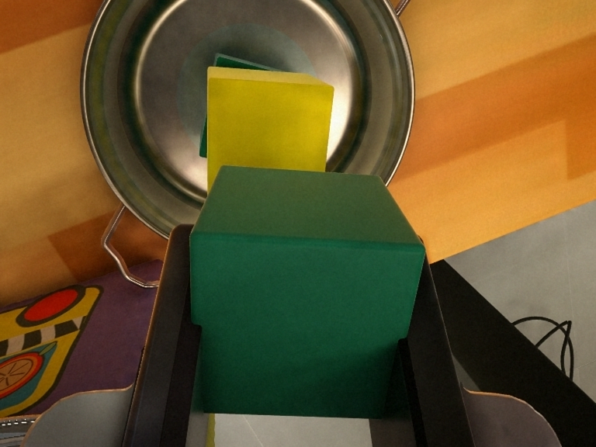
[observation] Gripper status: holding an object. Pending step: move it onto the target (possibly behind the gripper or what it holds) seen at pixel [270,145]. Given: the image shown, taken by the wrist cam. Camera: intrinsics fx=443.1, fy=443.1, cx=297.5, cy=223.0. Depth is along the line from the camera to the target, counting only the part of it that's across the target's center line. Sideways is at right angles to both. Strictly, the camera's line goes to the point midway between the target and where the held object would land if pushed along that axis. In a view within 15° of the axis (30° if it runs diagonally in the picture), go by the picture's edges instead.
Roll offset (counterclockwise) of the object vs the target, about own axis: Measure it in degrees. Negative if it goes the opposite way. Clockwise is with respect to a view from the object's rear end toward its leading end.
0
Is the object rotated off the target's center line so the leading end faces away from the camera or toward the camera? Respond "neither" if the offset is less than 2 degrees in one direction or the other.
Away
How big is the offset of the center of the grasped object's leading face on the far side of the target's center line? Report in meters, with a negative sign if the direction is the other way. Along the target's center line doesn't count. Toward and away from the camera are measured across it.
0.011
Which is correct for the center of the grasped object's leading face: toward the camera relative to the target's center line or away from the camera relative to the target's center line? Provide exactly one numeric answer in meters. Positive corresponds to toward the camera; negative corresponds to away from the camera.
-0.011
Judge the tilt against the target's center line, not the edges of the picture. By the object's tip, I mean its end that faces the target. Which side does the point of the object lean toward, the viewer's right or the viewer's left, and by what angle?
The viewer's right, 8°
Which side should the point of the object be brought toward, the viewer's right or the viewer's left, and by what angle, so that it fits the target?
The viewer's left, 8°
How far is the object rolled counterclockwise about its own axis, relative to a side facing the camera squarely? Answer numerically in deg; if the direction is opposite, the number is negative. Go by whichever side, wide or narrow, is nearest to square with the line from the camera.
-7
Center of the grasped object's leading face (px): (295, 241)
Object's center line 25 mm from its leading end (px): (299, 319)
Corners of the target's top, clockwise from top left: (207, 76), (336, 85), (322, 203), (207, 202)
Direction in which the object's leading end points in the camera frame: [-0.03, -0.40, 0.91]
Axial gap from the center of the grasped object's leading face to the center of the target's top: 0.028 m
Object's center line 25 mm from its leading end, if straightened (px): (327, 317)
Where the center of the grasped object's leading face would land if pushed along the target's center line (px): (274, 192)
